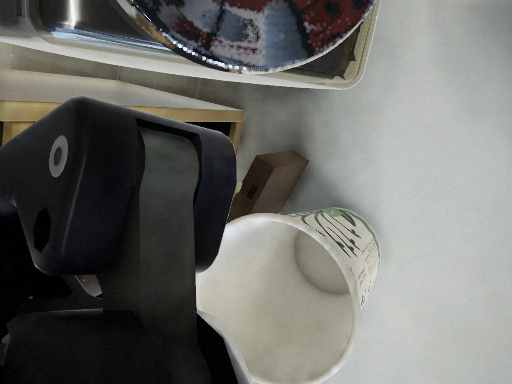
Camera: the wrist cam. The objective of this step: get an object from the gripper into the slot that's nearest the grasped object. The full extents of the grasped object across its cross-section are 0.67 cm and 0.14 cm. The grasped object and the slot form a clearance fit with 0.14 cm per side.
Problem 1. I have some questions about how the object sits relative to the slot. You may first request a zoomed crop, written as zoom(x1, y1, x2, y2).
zoom(190, 130, 290, 230)
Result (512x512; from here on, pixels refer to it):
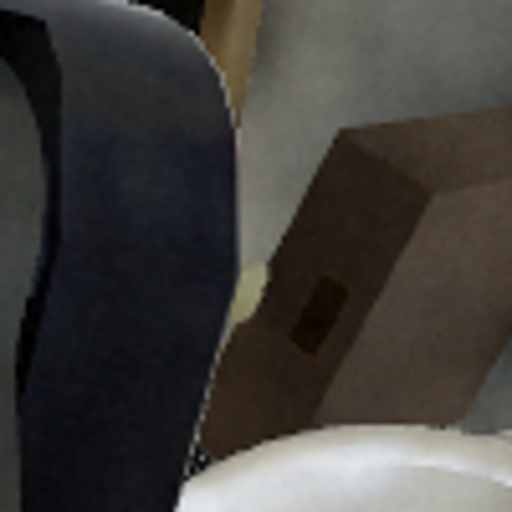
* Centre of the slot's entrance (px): (318, 315)
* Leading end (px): (258, 288)
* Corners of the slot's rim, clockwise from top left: (323, 271), (351, 291), (314, 359), (286, 339)
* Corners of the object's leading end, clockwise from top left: (261, 258), (272, 263), (254, 317), (244, 312)
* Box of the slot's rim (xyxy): [286, 271, 351, 359]
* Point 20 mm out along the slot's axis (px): (238, 337)
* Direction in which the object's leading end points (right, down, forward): [0.44, -0.12, 0.89]
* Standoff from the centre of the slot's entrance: 16.7 mm
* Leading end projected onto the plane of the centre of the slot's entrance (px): (324, 272)
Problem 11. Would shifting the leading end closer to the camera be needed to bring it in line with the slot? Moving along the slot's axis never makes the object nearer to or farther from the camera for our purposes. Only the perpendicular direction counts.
No
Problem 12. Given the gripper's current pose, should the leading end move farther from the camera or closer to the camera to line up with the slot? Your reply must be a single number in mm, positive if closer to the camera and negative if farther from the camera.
-2.1
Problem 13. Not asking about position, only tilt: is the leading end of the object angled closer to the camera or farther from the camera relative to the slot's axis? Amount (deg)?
Can't tell exactly from this view: somewhere between 36 degrees closer and 9 degrees farther. A closer look or another angle would help.
